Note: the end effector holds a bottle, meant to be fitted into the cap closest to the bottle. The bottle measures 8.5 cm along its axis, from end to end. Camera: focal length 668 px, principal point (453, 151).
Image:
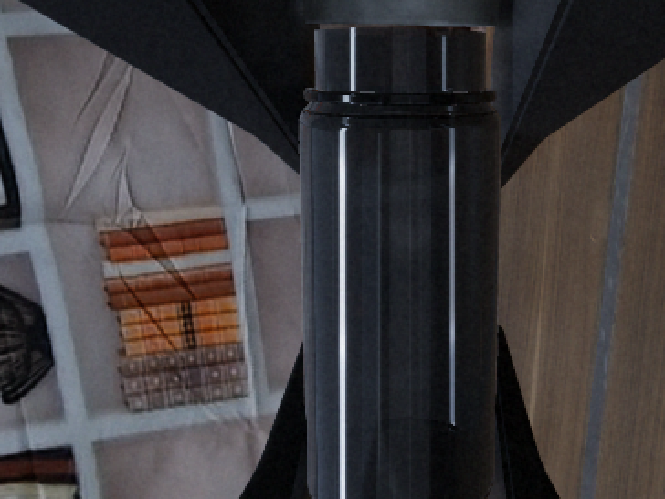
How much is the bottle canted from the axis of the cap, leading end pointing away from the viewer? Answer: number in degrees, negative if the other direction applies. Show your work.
If it were straight, the bottle would be seen about 90° from end-on
It's seen about 88° from end-on
Its tail end leans 90 - 88 = 2° toward the viewer, so its leading end points away from the viewer
So: 2
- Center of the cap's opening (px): (401, 24)
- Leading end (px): (401, 32)
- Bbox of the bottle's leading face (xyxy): [315, 27, 485, 35]
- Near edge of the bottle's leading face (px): (401, 28)
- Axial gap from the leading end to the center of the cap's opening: 1.3 mm
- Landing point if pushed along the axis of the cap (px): (401, 24)
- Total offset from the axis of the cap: 4.7 mm
